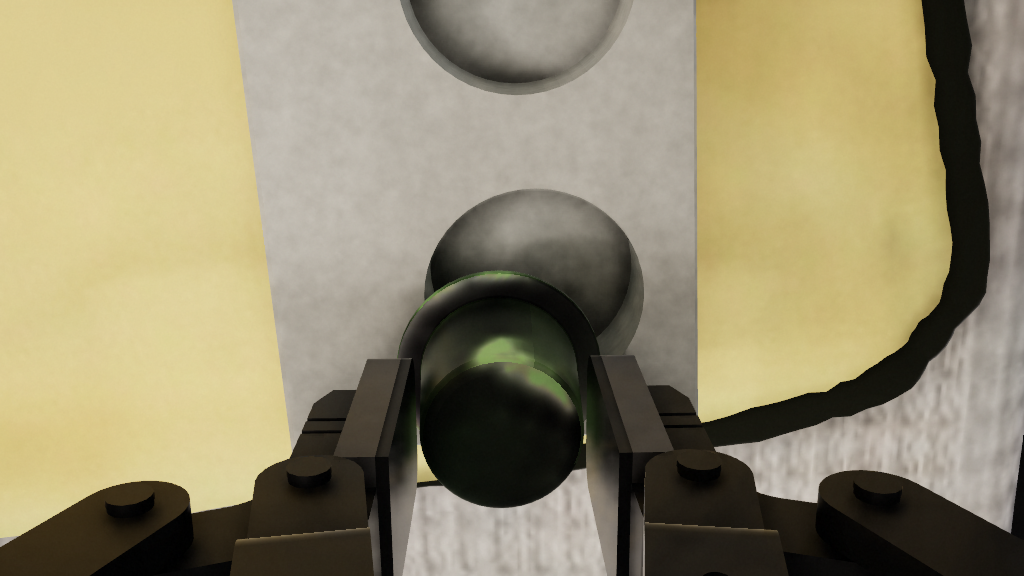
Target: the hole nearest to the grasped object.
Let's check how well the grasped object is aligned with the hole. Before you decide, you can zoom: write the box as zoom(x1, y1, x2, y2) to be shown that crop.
zoom(220, 46, 750, 576)
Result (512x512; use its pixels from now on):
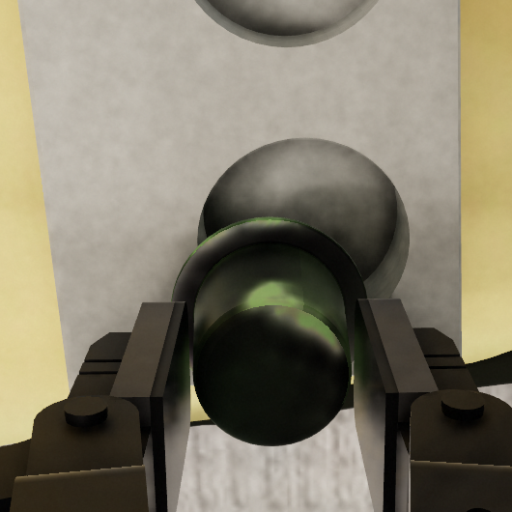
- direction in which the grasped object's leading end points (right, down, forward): [-0.03, -0.27, 0.96]
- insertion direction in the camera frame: [-0.01, -0.30, 0.95]
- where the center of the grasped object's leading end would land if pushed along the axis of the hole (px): (269, 308)
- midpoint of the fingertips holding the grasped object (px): (272, 373)
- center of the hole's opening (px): (303, 242)
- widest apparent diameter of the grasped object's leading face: 196 px
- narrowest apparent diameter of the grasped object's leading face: 184 px
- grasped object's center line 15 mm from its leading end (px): (271, 343)

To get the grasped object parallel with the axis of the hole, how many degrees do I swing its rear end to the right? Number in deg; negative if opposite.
-1
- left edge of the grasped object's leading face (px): (171, 317)

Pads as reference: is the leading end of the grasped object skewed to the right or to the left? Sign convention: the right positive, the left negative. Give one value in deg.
0
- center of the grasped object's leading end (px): (269, 311)
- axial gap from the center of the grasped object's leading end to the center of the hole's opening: 1.1 mm

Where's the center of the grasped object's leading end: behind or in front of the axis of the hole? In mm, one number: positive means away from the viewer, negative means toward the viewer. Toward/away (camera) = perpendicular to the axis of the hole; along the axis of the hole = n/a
+11.9

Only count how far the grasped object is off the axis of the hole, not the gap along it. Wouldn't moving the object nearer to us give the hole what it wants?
Yes

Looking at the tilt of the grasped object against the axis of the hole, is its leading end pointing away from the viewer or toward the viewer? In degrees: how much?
1° away

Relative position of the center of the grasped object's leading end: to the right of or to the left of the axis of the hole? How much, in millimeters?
6.6 mm left
